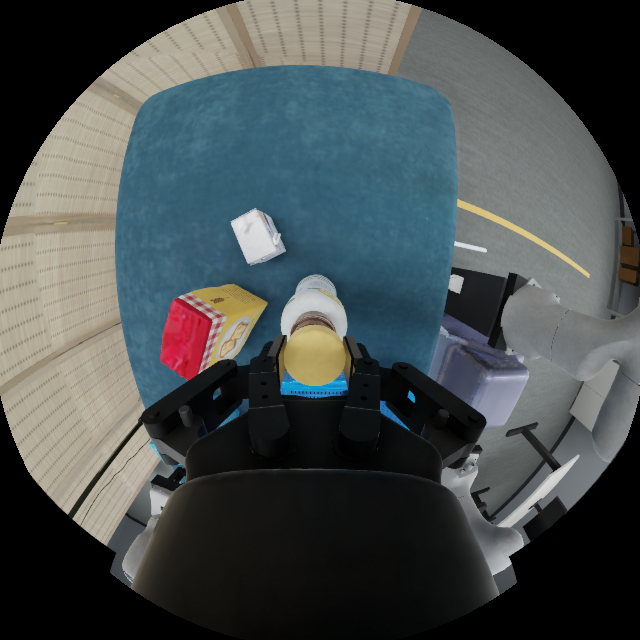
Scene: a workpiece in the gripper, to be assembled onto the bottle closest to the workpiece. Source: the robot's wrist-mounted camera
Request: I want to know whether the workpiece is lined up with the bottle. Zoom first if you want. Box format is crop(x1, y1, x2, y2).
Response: crop(260, 290, 370, 400)
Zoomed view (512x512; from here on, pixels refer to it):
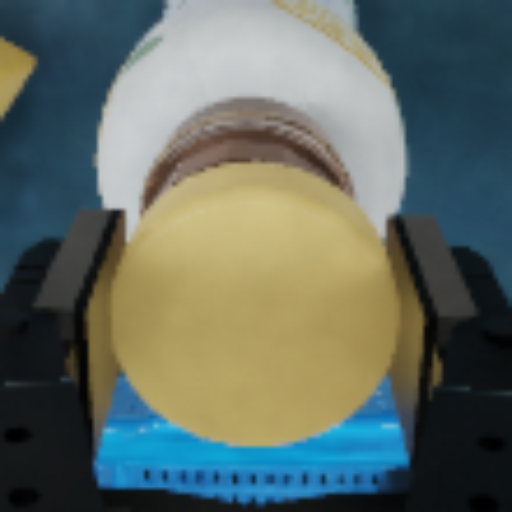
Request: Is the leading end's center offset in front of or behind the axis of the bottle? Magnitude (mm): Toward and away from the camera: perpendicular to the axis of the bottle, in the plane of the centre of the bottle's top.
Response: 3.1 mm in front
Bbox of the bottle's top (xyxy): [143, 158, 349, 346]
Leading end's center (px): [255, 287]
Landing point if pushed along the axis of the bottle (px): [257, 239]
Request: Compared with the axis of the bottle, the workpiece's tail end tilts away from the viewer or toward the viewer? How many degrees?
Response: 0°
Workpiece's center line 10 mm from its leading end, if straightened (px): [254, 317]
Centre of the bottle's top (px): [246, 256]
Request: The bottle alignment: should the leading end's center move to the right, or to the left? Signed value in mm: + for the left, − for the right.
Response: 1.7
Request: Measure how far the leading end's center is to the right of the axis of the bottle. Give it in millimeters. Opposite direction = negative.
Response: 1.7
